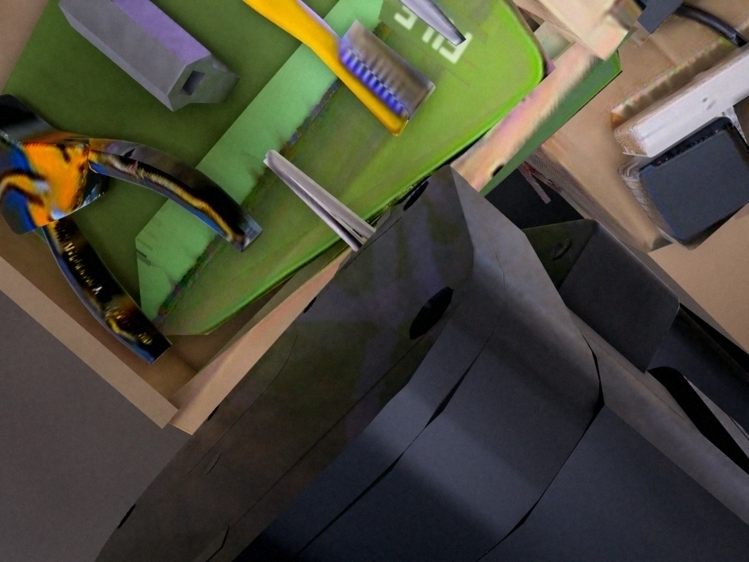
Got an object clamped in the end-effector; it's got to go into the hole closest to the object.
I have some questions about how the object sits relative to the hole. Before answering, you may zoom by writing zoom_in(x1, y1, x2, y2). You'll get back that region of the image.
zoom_in(70, 20, 380, 330)
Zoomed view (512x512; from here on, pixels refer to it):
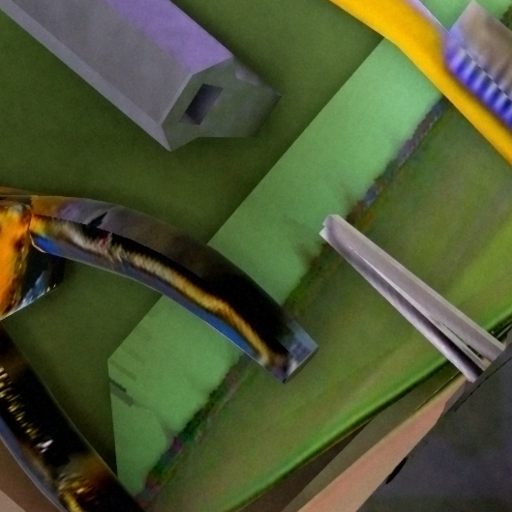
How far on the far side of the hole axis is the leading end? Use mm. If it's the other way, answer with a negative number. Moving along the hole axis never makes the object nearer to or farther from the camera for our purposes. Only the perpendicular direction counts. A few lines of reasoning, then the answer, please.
Leading end at (327, 222), hole at (201, 104)
Gap along the axis ≈ 34.4 mm
Pushed straight in, it lands at (177, 96)
Its miss has a component of 23.6 px closer to the camera
Scale that way ≈ 2.45 px/mm
Offset = 23.6 / 2.45 = 9.6 mm
So: -9.6
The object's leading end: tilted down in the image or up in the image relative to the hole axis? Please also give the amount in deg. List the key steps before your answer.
Leading end at (327, 222)
30 mm back along its center line: (455, 332)
If it were straight, that would be at (456, 331)
The difference has a component of 0.9 px down in the image
At about 5.58 px/mm, that's 0.9 / 5.58 = 0.2 mm
Its tail end leans asin(0.2 / 30) = 0° that way
So: 0°
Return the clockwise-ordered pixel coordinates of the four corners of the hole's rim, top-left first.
(203, 83), (223, 87), (199, 125), (178, 122)
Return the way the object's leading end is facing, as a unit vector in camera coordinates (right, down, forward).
[-0.76, -0.65, -0.05]
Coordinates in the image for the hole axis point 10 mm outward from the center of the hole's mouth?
(242, 139)
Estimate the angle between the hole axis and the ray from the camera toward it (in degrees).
67
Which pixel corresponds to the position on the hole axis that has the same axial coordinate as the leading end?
(342, 224)
